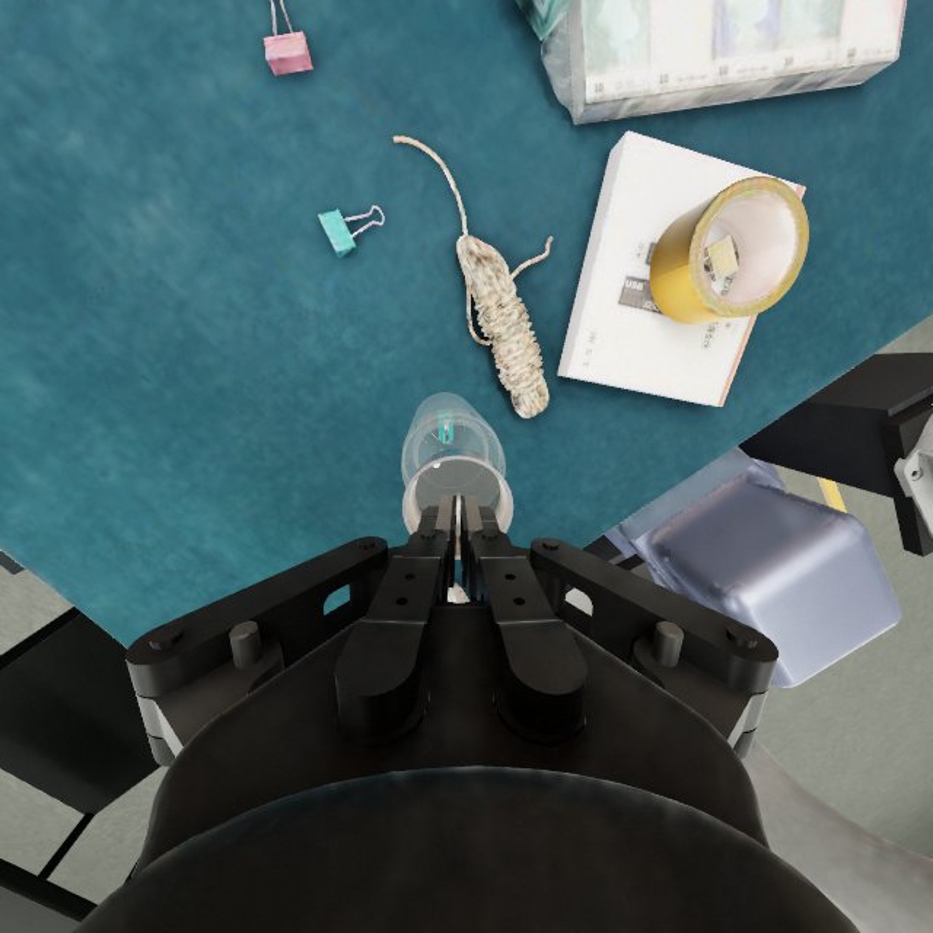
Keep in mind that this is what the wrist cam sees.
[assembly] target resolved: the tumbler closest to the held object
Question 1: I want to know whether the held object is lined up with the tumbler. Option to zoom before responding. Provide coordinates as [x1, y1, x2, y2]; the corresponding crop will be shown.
[360, 360, 560, 560]
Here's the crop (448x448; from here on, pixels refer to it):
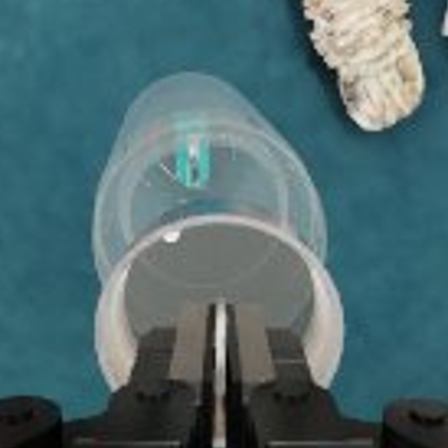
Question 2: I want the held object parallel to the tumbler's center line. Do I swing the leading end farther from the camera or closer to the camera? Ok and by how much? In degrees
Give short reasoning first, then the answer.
If it were straight, the held object would be seen about 20° from end-on
It's seen about 20° from end-on
Its rear end leans 20 - 20 = 0°
Answer: 0°
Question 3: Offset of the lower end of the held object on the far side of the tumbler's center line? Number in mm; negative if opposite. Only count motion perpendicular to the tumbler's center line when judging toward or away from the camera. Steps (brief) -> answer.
Leading end at (219,299), tumbler at (212,247)
Gap along the axis ≈ 30.1 mm
Pushed straight in, it lands at (212,260)
Its miss has a component of 12.7 px farther from the camera
Scale that way ≈ 3.63 px/mm
Offset = 12.7 / 3.63 = 3.5 mm
Answer: 3.5
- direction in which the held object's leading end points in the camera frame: [-0.03, -0.26, 0.96]
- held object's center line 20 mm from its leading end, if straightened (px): (226,332)
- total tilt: 4°
